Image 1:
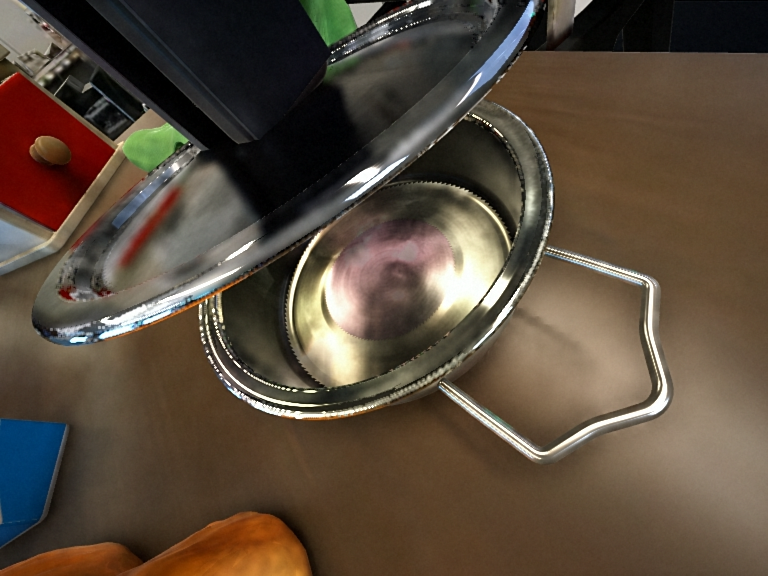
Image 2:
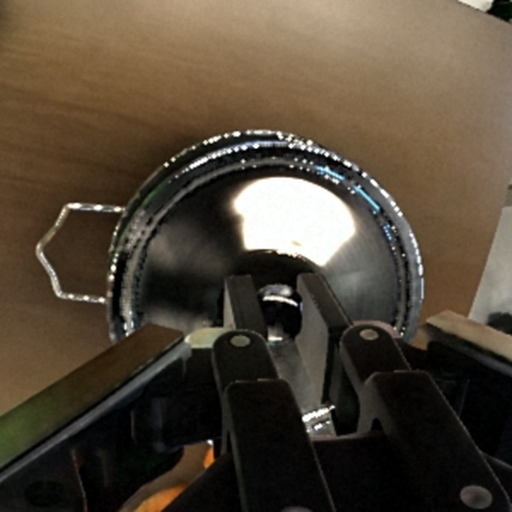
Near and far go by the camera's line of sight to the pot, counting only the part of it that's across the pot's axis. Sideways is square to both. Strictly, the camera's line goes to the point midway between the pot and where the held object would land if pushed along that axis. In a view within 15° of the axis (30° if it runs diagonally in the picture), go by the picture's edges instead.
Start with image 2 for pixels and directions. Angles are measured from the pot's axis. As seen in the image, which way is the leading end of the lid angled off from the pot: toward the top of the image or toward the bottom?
bottom

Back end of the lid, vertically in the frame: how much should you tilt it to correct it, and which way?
7°, down

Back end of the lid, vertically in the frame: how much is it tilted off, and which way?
7°, up

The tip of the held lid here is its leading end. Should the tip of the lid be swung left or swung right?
It should be swung left.

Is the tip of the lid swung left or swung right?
It's swung right.

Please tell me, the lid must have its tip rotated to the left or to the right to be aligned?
To the left.

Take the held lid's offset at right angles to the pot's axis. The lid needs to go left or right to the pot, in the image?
Right
